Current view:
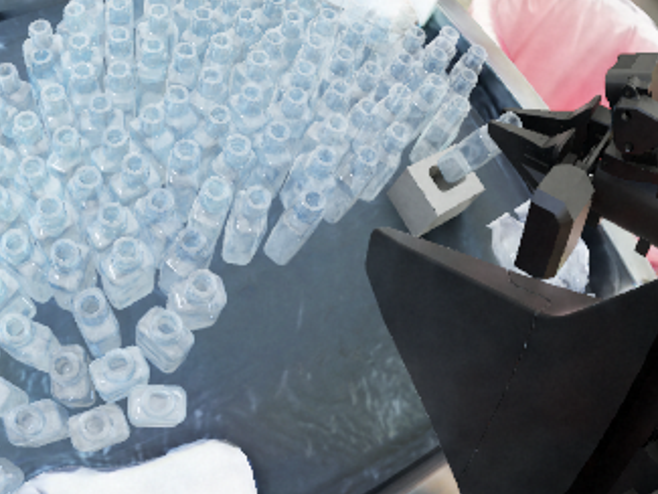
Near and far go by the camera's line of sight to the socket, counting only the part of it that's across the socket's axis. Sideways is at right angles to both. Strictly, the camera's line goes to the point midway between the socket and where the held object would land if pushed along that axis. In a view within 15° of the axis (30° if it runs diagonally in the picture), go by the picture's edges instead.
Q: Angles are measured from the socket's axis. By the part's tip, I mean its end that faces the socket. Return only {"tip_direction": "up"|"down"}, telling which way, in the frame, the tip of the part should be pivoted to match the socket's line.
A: {"tip_direction": "down"}
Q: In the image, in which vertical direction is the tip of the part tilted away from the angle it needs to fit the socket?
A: Up
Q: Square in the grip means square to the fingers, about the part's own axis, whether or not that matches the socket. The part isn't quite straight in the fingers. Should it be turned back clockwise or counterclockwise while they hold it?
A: It should be turned back counterclockwise, 10 degrees.
